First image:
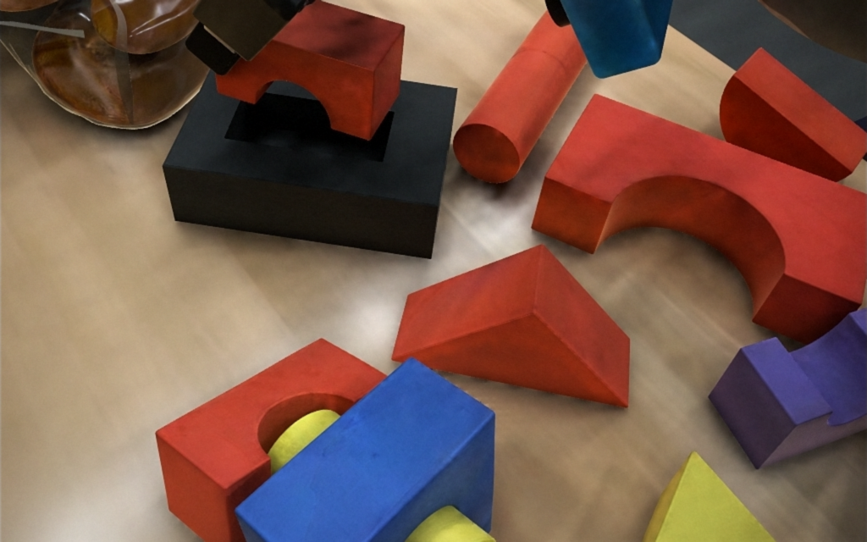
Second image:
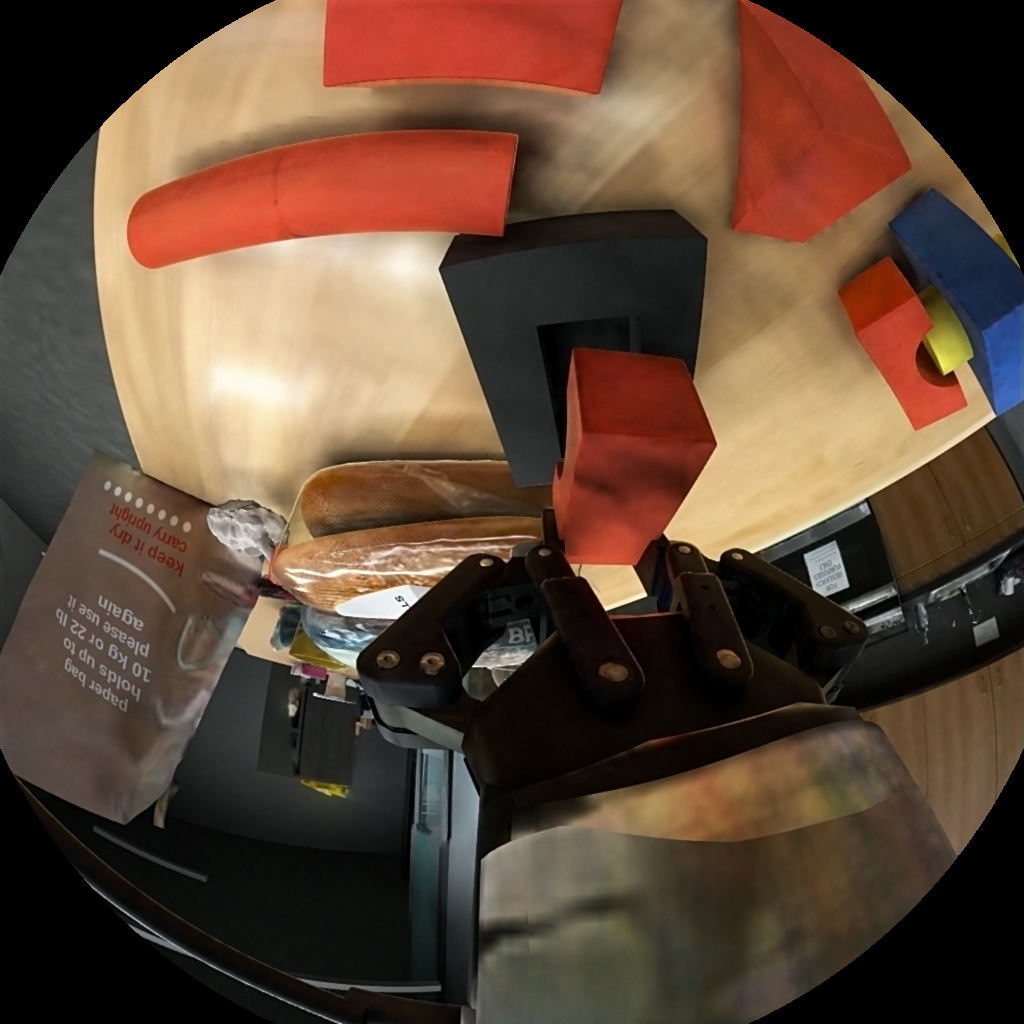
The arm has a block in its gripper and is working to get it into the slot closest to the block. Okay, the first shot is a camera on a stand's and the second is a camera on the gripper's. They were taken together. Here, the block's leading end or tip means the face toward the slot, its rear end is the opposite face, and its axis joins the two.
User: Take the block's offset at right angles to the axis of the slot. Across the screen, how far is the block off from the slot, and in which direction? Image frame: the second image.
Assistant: 2.8 mm to the right
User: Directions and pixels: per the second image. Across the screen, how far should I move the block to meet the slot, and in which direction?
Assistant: 2.8 mm to the left
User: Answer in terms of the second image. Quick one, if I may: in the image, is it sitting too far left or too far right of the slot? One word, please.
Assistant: right
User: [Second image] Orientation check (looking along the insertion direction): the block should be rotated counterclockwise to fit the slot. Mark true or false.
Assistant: True
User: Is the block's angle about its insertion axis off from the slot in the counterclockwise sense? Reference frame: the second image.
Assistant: No.
